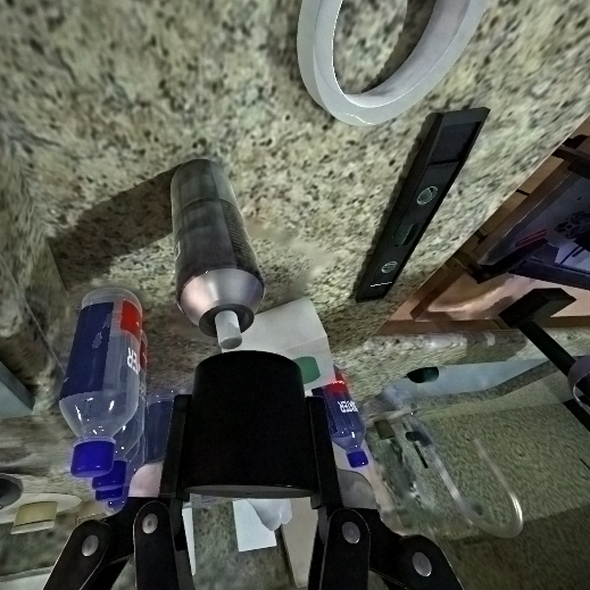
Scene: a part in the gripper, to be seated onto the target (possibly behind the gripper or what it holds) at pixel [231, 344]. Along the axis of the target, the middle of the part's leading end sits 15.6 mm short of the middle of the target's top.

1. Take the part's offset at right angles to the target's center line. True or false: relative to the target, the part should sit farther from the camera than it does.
False
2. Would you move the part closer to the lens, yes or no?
Yes
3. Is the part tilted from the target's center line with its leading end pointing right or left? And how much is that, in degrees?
10.7 degrees right
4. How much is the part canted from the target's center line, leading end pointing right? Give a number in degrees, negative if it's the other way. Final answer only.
10.7
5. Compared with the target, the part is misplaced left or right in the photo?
Right
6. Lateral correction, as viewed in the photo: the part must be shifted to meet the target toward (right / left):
Left
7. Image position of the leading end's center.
(247, 376)
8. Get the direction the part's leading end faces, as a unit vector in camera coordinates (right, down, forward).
[0.03, -0.78, 0.62]
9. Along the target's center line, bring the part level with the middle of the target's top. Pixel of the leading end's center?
(241, 348)
